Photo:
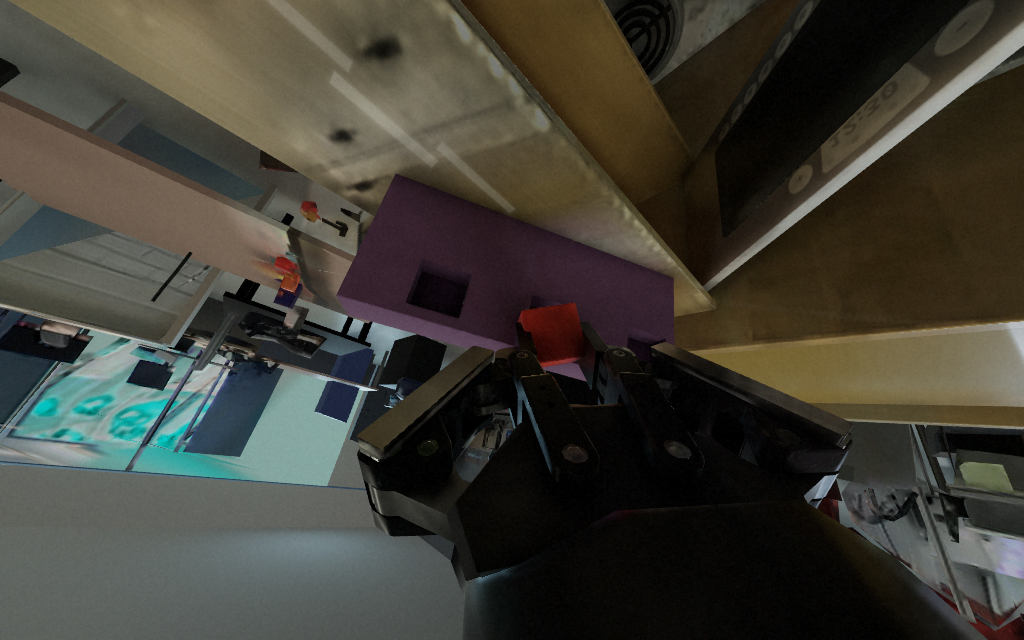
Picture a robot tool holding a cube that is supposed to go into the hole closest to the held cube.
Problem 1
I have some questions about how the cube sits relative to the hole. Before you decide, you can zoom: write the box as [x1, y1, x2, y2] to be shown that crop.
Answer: [410, 240, 620, 450]
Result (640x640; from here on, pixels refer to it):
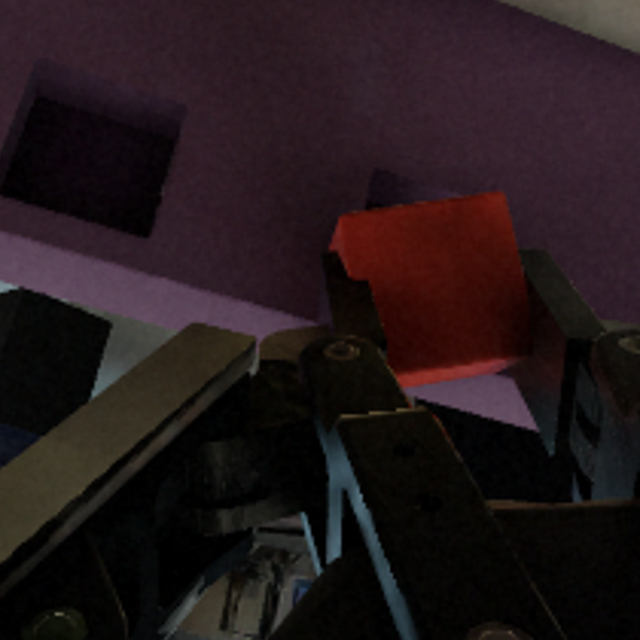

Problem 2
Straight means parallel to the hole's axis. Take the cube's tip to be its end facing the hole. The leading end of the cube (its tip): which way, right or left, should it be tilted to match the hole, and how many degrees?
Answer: Left, 13°

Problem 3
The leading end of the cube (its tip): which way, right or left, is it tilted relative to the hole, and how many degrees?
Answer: Right, 13°

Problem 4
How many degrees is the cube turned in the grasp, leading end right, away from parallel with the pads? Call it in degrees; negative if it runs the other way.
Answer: -1

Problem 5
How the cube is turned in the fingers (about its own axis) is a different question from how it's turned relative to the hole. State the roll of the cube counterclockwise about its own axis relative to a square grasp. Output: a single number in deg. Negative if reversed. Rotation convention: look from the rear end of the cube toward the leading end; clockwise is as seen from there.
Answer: 8

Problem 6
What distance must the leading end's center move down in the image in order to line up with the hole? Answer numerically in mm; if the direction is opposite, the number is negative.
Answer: -16

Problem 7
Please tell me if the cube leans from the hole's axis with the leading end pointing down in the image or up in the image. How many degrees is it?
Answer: 5° up

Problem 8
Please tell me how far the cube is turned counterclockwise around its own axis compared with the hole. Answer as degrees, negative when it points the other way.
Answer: 22

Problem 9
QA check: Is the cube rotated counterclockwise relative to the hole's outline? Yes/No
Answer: Yes

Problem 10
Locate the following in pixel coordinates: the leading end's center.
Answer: (410, 313)

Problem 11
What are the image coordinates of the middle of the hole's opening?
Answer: (429, 251)

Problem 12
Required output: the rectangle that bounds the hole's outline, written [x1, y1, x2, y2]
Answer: [347, 166, 504, 340]

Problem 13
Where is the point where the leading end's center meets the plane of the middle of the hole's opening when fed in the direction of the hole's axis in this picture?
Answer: (398, 321)

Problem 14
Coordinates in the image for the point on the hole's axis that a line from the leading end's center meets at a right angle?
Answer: (442, 241)
